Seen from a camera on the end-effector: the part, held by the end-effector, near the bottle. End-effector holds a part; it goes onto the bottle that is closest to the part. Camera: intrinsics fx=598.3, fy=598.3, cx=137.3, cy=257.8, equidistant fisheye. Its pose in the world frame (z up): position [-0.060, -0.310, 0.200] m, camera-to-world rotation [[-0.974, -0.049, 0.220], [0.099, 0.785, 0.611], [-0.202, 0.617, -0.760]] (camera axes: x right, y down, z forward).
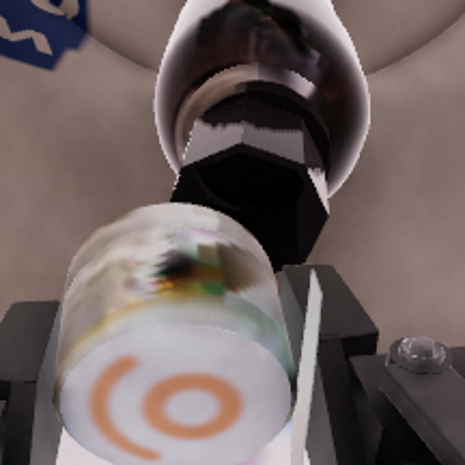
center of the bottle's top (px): (245, 216)

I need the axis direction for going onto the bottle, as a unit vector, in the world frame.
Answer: [0.00, 0.00, -1.00]

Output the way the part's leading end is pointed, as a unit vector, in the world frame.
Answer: [0.19, 0.06, -0.98]
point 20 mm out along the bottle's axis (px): (236, 301)

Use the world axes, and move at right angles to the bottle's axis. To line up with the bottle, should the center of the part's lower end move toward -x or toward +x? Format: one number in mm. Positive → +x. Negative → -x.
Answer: -9.8

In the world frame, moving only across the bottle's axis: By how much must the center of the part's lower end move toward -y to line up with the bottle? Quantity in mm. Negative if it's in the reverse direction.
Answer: 4.2

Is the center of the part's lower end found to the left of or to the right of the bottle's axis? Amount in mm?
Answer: 9.0 mm left

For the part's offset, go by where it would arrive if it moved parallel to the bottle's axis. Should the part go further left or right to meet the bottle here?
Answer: right
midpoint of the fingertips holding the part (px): (172, 337)
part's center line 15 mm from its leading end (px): (174, 373)

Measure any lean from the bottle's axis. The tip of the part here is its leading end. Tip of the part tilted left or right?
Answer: Left

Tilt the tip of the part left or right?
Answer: Right
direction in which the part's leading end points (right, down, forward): [0.02, -0.57, 0.82]

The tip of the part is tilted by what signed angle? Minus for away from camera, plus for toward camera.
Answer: -5°
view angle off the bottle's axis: 34°
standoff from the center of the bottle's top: 15.9 mm

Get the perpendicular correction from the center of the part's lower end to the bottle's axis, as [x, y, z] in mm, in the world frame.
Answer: [-9.8, -4.2, 0.0]
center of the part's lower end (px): (171, 299)

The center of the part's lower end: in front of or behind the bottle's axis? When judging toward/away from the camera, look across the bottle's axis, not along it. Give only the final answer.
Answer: behind

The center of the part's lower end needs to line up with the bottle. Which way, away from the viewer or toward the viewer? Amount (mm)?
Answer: 5.7 mm toward
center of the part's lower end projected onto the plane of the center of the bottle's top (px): (186, 235)
